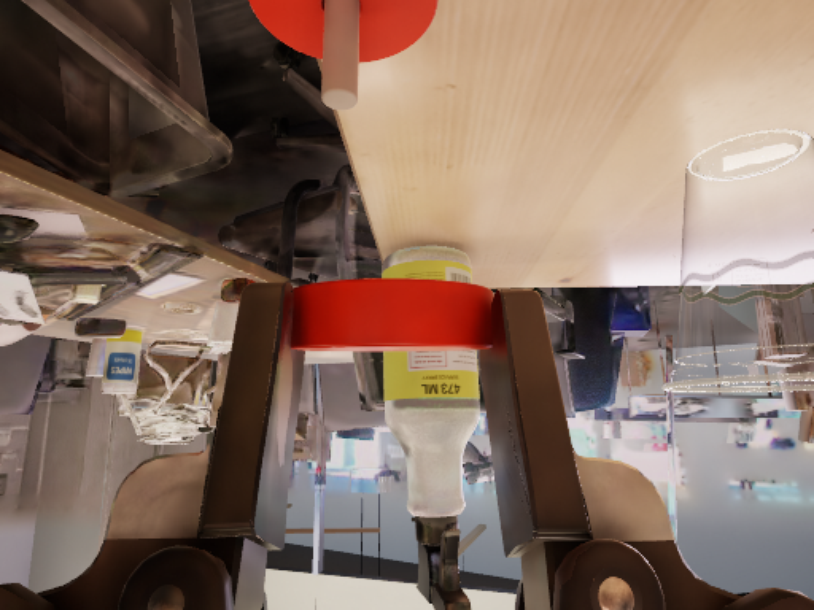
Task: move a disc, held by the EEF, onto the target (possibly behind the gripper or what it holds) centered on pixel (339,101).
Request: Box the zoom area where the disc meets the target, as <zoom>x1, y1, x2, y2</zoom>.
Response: <zoom>210, 30, 600, 420</zoom>
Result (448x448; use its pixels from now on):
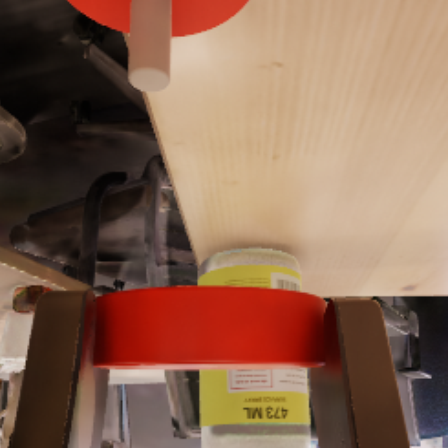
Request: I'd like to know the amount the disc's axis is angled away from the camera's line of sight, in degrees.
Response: 83
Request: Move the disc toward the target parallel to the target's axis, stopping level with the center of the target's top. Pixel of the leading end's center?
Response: (208, 97)
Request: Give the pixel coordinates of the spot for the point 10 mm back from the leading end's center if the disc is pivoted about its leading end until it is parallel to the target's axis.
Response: (208, 365)
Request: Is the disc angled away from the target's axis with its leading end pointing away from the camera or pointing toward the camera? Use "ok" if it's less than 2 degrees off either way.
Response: Toward
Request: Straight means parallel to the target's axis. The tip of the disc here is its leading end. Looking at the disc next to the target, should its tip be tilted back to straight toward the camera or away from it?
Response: Its tip should be tilted back away from the camera.
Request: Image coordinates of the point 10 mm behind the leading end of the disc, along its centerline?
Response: (208, 366)
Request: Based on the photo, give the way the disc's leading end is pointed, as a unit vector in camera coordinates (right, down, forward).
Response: [0.00, -0.99, 0.10]
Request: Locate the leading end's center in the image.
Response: (208, 302)
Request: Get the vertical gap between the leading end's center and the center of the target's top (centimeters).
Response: 3.6
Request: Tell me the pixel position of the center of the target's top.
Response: (149, 82)
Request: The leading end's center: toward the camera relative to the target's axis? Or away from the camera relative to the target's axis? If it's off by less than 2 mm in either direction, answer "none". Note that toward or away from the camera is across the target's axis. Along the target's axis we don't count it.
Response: Away
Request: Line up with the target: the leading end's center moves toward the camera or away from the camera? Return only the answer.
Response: Toward
